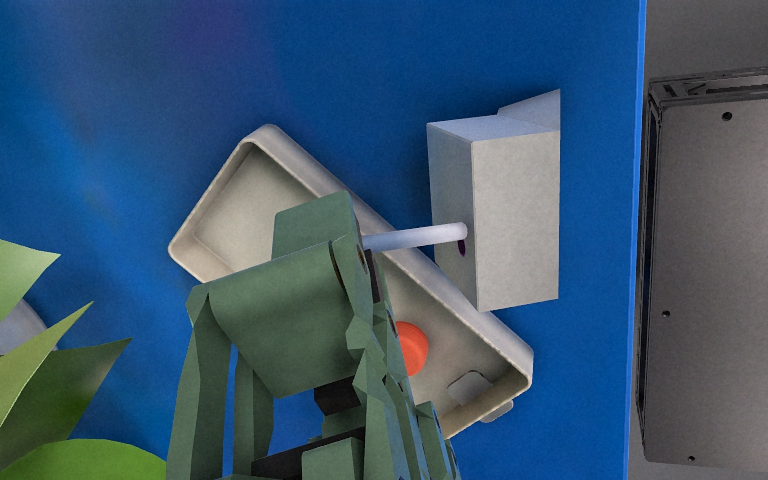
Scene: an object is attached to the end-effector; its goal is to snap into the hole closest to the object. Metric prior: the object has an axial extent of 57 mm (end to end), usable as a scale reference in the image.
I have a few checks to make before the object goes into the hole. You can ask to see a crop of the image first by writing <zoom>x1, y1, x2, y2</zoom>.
<zoom>380, 170, 500, 290</zoom>
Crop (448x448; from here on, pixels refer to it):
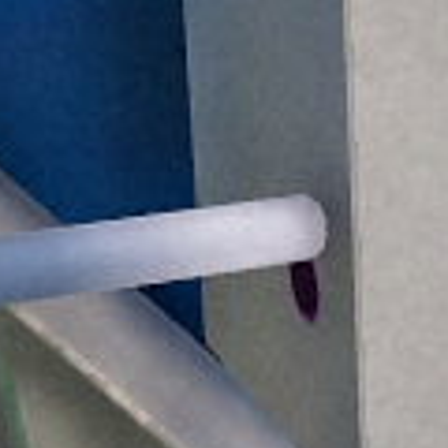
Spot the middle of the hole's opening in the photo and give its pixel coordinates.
(303, 280)
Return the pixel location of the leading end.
(315, 226)
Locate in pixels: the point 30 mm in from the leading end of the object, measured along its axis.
(12, 264)
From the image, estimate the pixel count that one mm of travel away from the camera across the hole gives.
3.1
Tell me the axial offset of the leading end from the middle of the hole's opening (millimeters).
1 mm
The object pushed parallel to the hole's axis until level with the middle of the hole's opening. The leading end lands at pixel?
(325, 224)
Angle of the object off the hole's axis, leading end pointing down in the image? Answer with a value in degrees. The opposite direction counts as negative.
1
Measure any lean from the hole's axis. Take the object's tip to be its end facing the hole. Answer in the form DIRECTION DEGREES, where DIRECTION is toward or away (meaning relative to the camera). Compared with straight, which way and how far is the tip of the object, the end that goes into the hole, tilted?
away 12
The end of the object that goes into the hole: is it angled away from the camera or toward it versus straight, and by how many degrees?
Away from the camera, 12°
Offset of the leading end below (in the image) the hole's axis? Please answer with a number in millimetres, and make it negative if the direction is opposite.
-5
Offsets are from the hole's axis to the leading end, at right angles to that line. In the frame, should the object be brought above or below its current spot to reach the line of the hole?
Below
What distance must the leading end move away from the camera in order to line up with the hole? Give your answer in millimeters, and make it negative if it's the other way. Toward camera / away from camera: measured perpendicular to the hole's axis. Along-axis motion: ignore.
10
